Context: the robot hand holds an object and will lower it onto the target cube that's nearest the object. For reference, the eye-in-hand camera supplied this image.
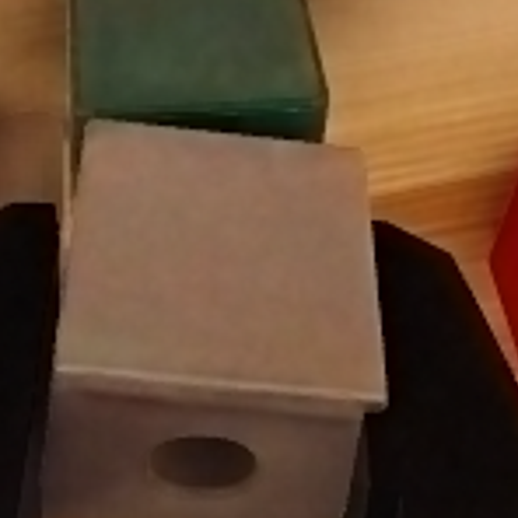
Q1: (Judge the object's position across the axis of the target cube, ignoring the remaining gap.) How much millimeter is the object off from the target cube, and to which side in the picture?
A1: 1 mm to the right

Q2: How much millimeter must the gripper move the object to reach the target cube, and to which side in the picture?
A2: 1 mm to the left

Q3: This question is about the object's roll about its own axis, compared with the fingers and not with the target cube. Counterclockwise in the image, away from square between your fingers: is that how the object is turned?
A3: No

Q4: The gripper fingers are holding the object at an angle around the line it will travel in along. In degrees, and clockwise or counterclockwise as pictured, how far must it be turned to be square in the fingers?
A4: 6 degrees, counterclockwise

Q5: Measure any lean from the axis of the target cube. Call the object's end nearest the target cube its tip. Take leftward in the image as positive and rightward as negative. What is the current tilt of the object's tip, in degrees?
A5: -8°

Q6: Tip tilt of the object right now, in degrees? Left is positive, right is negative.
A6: -8°

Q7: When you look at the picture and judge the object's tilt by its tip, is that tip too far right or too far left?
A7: The tip is too far right.

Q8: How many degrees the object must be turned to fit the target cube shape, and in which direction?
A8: 6° counterclockwise

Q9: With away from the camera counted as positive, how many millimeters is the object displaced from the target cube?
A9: -3 mm
